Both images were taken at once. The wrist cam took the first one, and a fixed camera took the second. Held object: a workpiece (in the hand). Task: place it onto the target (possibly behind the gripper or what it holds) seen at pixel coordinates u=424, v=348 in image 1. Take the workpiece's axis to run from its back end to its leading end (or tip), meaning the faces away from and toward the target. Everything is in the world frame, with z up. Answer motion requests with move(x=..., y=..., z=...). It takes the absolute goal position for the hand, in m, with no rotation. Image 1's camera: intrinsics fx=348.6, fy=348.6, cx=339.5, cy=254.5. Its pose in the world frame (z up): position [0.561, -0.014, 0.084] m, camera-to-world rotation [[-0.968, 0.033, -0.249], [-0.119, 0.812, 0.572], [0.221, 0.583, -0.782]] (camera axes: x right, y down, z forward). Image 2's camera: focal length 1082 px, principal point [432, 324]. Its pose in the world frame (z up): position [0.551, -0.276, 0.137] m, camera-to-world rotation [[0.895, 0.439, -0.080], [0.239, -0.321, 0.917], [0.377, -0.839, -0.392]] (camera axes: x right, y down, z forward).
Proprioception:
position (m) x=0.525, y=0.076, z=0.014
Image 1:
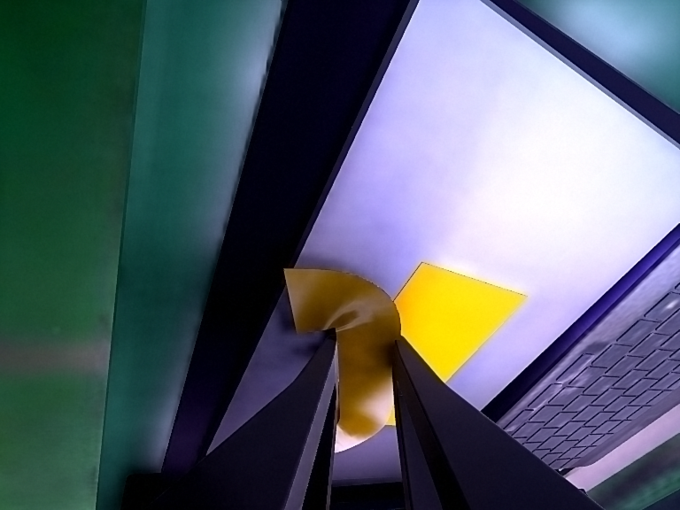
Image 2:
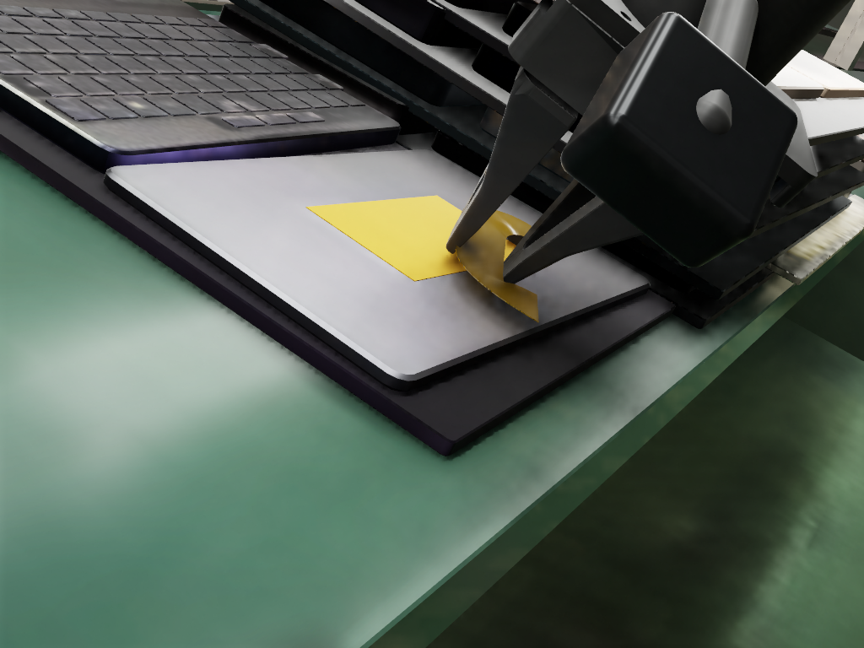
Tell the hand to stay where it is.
move(x=0.525, y=0.076, z=0.014)
